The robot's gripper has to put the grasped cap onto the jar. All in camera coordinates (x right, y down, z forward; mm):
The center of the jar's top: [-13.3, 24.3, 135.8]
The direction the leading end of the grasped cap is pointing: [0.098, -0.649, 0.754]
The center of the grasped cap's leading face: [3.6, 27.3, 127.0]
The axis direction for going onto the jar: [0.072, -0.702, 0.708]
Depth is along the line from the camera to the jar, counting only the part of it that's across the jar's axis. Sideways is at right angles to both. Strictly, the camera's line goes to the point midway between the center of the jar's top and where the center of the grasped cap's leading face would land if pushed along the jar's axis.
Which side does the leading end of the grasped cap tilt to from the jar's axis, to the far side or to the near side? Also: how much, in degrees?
4 degrees to the far side
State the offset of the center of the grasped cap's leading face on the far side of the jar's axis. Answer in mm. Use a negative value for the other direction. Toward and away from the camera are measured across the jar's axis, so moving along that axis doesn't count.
-5.6
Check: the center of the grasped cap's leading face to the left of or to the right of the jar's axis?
Right
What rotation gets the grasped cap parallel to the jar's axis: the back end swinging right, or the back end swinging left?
Right
